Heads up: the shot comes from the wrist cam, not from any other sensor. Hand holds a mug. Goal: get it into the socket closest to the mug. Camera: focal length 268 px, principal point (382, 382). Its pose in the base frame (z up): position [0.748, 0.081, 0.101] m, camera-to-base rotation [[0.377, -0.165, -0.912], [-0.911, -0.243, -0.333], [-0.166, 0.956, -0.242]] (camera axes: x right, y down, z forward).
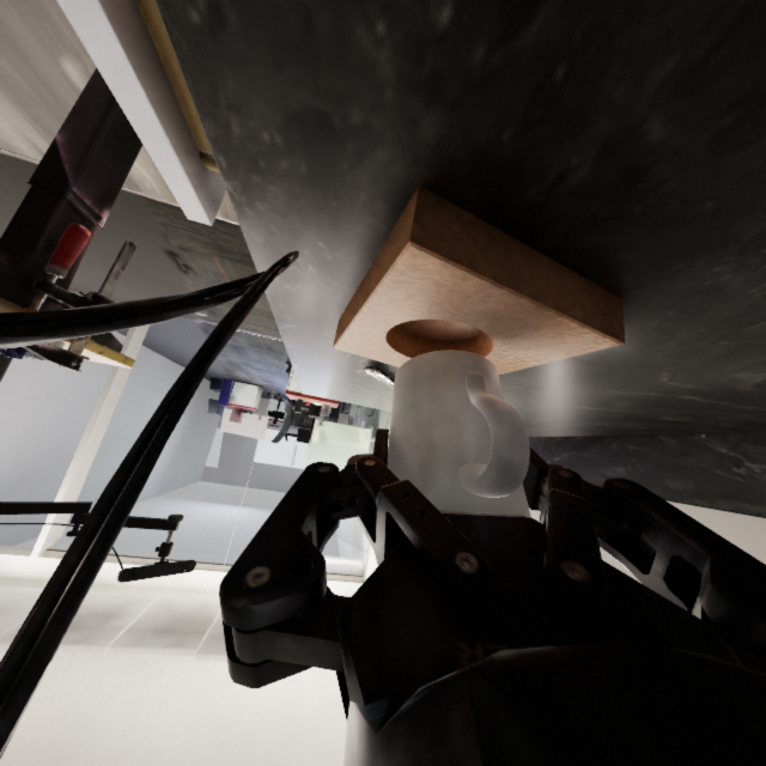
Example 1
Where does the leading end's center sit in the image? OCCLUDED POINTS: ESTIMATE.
(444, 377)
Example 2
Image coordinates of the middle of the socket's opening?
(437, 345)
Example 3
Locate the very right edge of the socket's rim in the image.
(492, 350)
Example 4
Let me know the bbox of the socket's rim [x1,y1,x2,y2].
[385, 319, 493, 363]
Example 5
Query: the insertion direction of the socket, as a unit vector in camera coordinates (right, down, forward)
[0.17, -0.96, 0.24]
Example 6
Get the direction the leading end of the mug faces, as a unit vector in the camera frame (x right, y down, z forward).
[0.06, -0.87, 0.48]
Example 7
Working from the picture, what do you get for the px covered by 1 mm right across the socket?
1.5
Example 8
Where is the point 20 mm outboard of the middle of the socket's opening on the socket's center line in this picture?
(433, 373)
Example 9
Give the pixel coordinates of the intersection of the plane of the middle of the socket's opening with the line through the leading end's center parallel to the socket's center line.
(447, 346)
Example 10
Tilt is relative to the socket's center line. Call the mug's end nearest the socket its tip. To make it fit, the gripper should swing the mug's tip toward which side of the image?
Right
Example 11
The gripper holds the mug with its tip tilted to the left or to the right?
The tip is tilted to the left.
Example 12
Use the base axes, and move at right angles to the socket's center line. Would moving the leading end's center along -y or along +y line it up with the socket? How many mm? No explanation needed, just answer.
5.8 mm +y
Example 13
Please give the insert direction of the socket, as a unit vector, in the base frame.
[0.00, 0.00, -1.00]
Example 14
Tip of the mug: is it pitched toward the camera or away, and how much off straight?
Away, 14°
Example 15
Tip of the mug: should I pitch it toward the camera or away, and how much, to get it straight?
Toward, 14°
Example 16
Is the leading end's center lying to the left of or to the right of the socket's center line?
right
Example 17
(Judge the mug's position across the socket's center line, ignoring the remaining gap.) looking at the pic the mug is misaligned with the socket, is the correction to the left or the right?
to the left
